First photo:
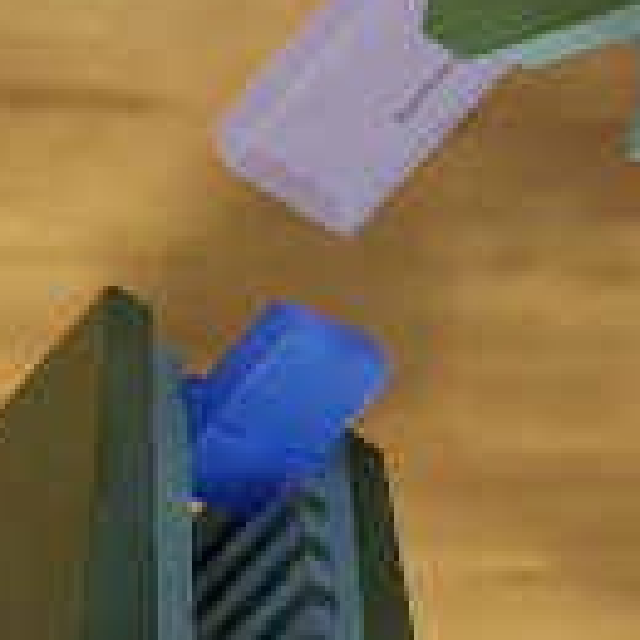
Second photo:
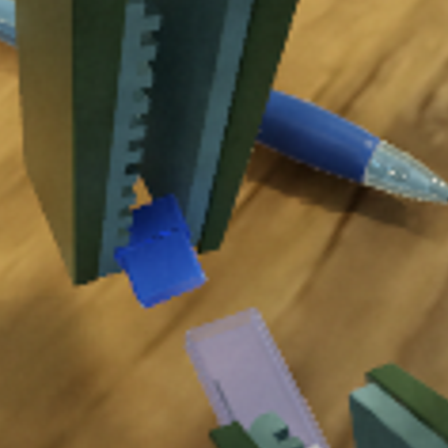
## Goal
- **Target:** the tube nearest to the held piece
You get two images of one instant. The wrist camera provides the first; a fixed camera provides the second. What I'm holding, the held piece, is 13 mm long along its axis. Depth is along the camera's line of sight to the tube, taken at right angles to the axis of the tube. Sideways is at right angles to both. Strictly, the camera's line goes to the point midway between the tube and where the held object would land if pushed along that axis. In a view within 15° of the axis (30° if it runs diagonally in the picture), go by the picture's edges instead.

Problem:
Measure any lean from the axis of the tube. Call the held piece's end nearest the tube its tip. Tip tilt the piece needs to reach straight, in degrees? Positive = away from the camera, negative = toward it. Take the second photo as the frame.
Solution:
-5.7°

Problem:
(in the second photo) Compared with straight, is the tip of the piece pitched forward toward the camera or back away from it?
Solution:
The tip is pitched back away from the camera.

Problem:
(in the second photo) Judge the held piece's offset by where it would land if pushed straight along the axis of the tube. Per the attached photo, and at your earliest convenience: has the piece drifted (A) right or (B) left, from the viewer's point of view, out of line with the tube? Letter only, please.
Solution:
B

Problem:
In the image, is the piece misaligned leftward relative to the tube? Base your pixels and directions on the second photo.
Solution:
Yes

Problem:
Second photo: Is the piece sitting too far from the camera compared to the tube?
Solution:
No

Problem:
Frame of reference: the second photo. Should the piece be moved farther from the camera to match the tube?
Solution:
Yes

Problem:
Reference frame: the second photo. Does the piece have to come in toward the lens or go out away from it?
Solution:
out
